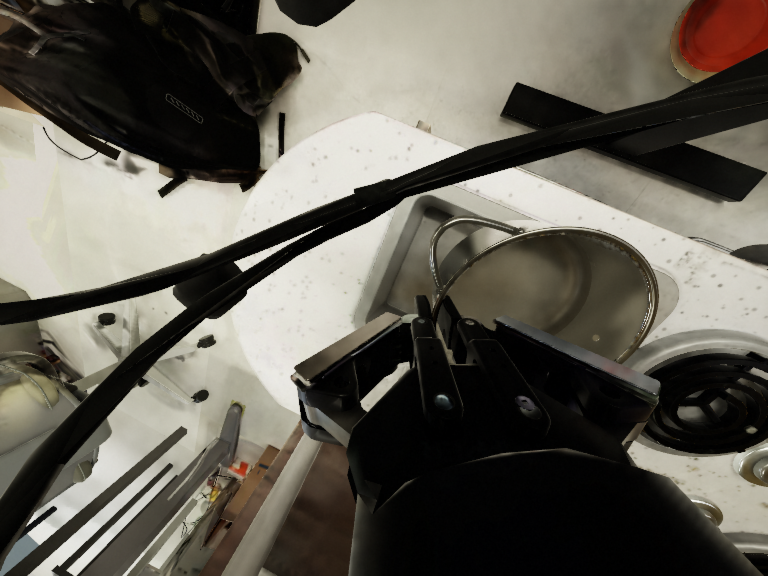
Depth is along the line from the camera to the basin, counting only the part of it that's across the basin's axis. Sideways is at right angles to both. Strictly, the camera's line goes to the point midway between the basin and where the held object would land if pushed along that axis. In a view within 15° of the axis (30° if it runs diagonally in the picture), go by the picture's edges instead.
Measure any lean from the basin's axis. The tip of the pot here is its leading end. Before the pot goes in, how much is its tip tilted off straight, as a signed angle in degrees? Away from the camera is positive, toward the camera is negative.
-10°
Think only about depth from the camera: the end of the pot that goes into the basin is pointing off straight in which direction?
Toward the camera
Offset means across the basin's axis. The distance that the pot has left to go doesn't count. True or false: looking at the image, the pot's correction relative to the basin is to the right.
False
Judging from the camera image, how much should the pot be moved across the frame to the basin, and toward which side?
20.9 mm toward the left
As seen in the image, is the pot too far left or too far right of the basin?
Too far right
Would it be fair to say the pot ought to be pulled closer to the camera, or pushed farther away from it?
pushed
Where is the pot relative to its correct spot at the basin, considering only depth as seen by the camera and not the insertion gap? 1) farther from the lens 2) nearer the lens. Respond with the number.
2
